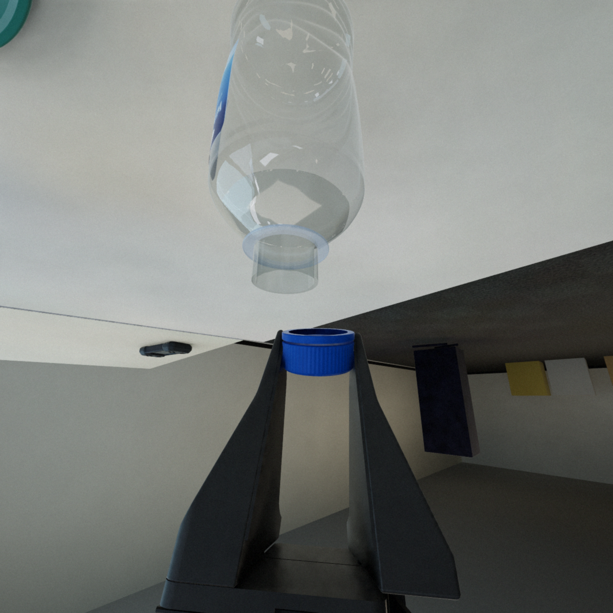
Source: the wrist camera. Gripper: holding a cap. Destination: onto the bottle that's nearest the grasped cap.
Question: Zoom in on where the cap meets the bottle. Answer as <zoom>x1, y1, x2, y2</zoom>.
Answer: <zoom>220, 230, 400, 410</zoom>
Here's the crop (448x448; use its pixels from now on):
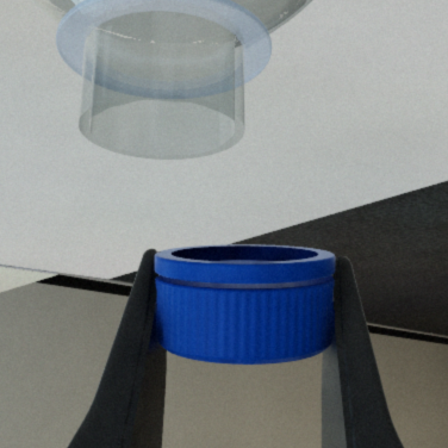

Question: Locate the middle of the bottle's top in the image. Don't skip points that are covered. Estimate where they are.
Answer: [162, 130]

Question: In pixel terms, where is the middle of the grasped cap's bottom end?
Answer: [244, 253]

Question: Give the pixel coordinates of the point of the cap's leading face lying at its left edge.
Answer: [154, 253]

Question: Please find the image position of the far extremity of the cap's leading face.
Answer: [239, 244]

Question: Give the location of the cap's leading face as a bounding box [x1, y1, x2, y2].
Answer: [154, 244, 335, 264]

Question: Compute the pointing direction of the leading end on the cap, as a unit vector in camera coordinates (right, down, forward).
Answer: [0.00, -1.00, -0.02]

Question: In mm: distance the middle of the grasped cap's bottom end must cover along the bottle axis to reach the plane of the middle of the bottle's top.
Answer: 13 mm

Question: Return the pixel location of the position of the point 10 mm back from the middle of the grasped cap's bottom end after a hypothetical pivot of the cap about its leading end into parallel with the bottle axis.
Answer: [244, 312]

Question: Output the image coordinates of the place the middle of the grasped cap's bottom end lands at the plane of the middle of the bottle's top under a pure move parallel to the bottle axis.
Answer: [244, 180]

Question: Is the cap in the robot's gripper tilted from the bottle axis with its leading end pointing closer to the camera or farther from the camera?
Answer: closer

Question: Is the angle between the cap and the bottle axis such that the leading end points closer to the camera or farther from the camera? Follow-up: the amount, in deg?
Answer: 19 degrees closer

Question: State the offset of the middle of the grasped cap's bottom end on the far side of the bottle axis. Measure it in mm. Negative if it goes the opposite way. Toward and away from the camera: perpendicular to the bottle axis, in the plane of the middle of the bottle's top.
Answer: 22

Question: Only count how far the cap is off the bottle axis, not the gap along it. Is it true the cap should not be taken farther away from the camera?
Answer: Yes

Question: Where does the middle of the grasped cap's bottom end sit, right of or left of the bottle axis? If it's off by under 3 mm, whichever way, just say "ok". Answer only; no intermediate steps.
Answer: right

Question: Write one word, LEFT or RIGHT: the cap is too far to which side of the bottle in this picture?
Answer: RIGHT
